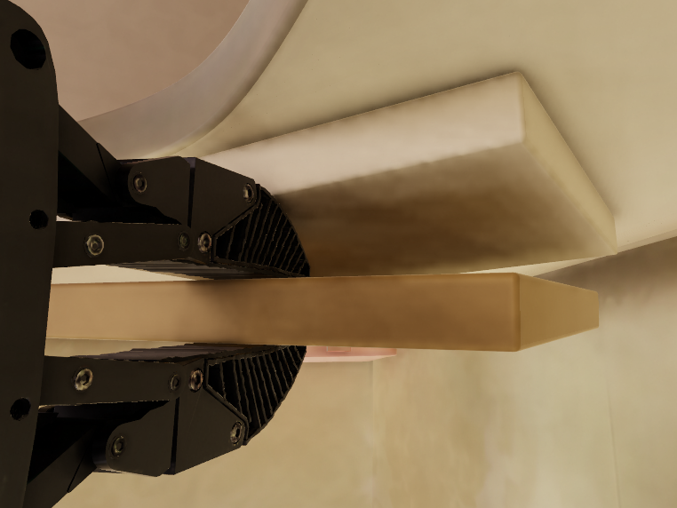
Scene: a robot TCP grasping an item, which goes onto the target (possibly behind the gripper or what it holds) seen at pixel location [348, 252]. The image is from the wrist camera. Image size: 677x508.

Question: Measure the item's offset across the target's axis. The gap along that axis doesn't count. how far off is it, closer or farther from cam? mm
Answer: closer, 8.8 mm
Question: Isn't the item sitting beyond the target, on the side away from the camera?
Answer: No
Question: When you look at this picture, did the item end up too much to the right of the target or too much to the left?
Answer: left
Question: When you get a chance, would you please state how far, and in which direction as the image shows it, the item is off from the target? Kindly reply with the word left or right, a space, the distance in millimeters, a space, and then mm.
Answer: left 8.0 mm
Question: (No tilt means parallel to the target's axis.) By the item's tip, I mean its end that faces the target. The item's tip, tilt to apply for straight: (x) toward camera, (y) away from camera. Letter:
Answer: y
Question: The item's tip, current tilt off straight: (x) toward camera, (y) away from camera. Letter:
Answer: x
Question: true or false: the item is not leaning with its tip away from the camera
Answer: true
